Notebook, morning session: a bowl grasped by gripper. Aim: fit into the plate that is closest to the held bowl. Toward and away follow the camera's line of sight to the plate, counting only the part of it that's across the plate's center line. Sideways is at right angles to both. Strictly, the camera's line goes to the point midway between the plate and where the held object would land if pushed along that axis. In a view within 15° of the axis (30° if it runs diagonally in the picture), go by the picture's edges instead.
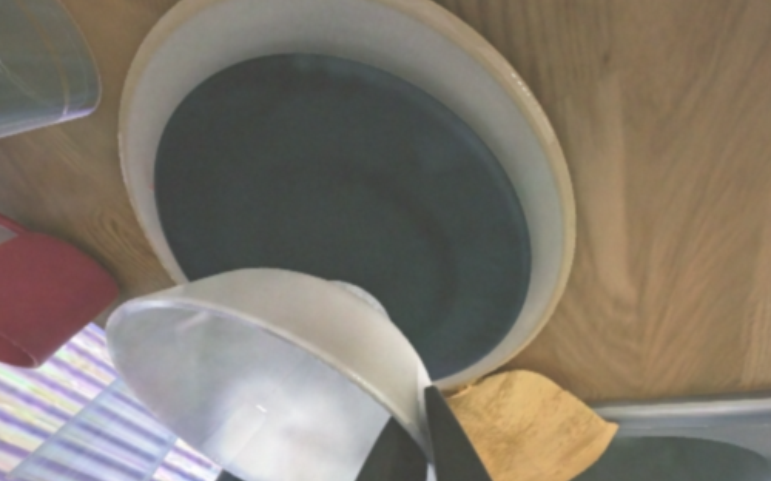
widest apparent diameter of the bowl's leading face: 98 px
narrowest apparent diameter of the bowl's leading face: 66 px
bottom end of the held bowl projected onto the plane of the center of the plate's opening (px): (348, 314)
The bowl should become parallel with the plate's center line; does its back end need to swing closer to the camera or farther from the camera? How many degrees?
farther, 2°
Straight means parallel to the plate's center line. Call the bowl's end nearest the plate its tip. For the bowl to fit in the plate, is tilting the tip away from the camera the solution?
No
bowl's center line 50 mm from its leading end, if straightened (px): (317, 388)
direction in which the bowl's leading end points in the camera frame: [0.29, -0.58, 0.76]
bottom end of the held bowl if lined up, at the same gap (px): (335, 295)
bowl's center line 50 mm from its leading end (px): (307, 382)
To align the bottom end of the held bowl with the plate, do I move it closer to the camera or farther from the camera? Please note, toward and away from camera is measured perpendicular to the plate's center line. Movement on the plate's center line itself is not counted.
closer
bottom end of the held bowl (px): (346, 321)
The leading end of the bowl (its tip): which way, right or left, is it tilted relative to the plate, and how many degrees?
Right, 7°
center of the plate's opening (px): (339, 289)
